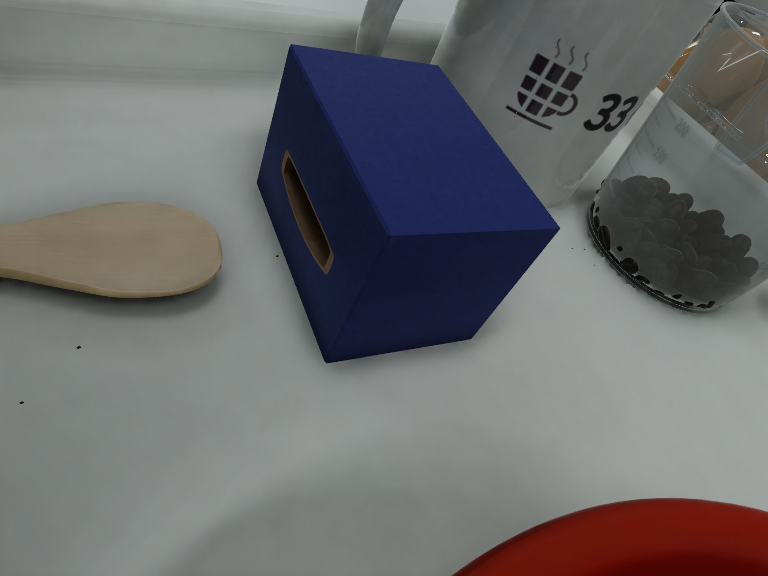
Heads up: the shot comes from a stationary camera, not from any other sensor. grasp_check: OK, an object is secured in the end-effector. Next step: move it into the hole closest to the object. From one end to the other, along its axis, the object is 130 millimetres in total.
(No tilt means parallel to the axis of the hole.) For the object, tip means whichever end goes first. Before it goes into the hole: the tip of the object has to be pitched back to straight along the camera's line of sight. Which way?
Away from the lens
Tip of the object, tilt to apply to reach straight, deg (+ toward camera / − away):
-4.8°
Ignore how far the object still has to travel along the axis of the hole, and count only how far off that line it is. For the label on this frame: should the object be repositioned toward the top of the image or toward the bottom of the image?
Top
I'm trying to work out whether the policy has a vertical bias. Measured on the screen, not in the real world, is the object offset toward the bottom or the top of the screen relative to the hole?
Bottom
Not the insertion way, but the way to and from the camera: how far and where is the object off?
8.2 mm too far from the camera
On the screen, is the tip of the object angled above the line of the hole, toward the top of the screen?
No
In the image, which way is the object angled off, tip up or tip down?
Tip down
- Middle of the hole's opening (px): (303, 213)
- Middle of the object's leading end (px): (221, 248)
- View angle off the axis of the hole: 67.6°
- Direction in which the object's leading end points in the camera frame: [0.90, -0.04, 0.43]
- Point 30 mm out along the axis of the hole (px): (183, 215)
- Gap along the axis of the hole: 19.7 mm
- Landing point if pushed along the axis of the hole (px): (293, 245)
